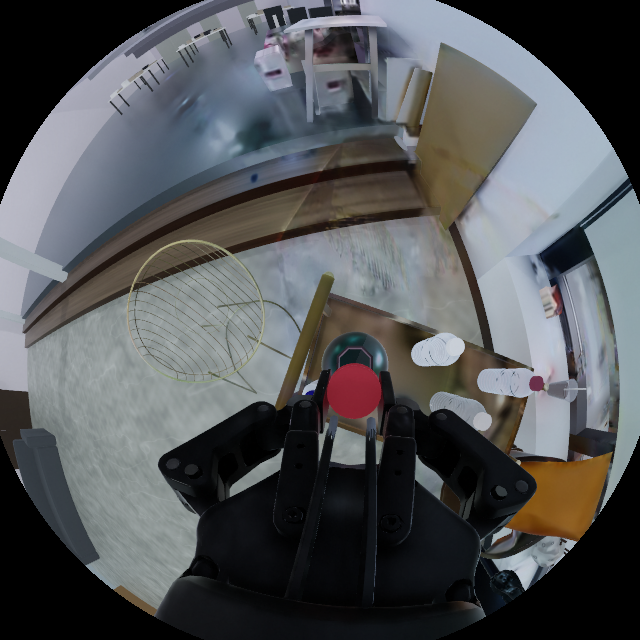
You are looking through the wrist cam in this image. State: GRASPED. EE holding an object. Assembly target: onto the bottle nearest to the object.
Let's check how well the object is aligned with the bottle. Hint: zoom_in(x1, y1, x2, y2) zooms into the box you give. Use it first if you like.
zoom_in(280, 320, 420, 460)
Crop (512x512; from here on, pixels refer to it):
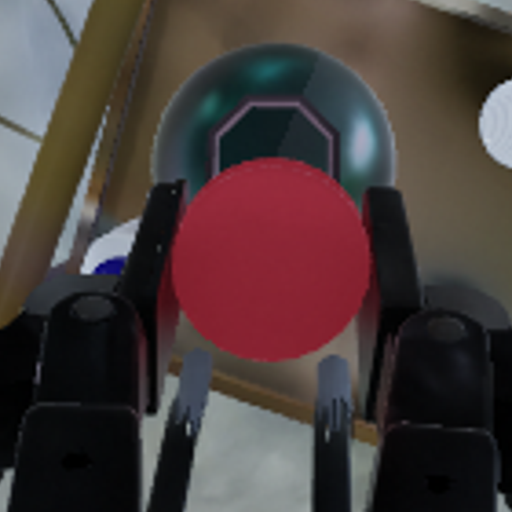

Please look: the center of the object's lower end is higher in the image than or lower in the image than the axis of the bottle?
Lower

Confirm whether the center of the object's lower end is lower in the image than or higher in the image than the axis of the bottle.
Lower

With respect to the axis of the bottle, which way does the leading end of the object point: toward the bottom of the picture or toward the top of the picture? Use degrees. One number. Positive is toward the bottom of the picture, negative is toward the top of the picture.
0

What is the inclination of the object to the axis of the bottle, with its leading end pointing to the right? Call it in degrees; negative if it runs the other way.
-1

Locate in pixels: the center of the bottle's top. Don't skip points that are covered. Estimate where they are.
(273, 160)

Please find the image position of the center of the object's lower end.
(271, 253)

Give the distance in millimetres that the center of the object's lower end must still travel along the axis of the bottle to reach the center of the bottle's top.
Hard to tell when looking along the axis: about 0 to 10 mm. A look from the side would help.

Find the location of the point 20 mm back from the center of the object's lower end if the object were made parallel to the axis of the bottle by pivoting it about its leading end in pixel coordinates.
(269, 266)

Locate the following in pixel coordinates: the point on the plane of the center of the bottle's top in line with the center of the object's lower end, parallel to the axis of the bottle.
(272, 248)
